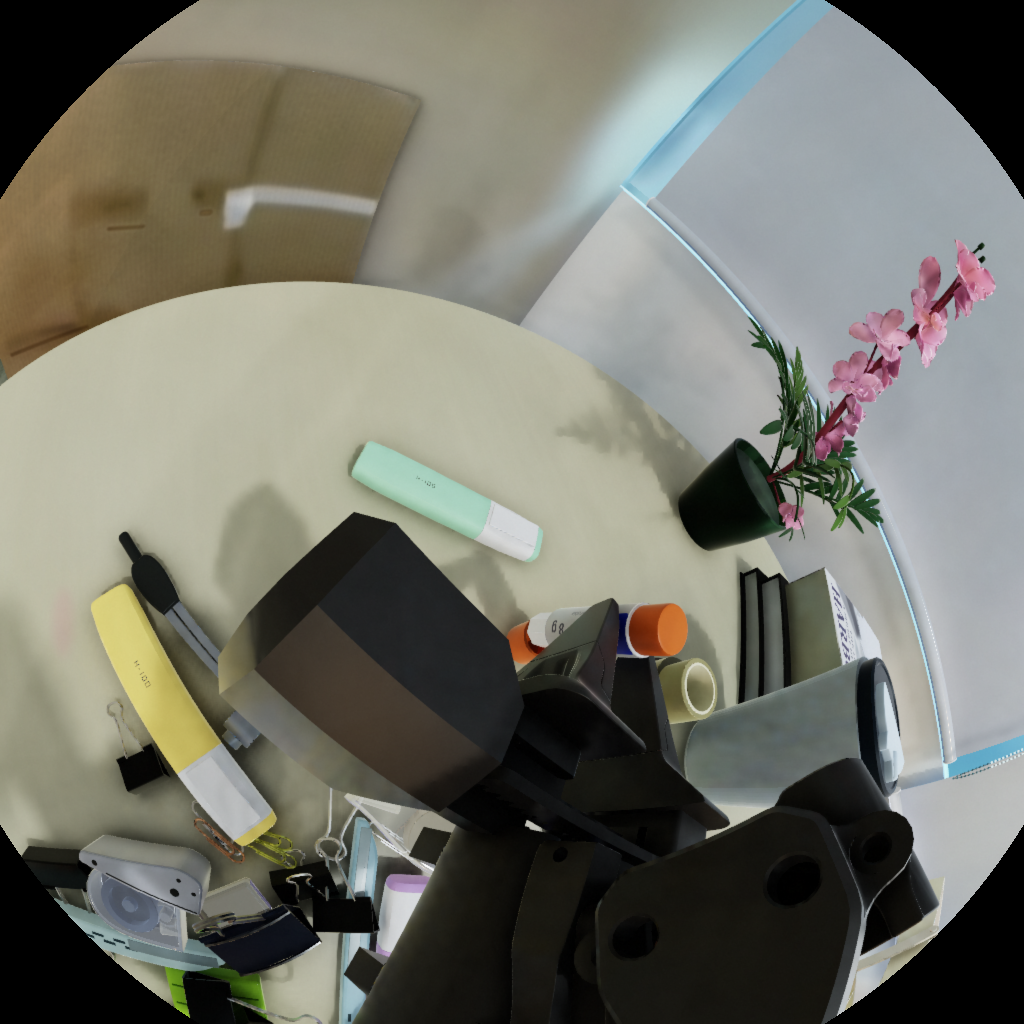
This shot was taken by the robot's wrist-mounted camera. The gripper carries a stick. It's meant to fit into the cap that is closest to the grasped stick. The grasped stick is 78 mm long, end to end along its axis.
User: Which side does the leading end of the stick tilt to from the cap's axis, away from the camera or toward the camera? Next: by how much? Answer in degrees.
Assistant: away, 4 degrees

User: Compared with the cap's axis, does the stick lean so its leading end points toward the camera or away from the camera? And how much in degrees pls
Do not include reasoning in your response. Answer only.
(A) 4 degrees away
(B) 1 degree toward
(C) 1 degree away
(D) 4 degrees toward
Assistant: A

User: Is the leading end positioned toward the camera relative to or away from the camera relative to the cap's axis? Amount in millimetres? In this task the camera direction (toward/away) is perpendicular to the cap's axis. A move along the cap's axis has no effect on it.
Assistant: toward, 3.2 mm

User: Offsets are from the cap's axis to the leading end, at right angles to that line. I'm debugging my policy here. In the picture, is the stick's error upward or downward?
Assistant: Upward
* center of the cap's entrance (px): (541, 638)
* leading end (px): (541, 630)
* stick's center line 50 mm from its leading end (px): (616, 630)
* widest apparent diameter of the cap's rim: 36 px
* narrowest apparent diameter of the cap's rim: 29 px
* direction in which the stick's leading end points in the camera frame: [-0.52, 0.22, 0.83]
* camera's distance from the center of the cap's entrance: 20.9 cm
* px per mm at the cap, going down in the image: 2.0
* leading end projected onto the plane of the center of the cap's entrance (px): (534, 632)
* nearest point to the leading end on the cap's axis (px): (549, 635)
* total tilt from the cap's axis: 14 degrees
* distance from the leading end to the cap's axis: 4.9 mm
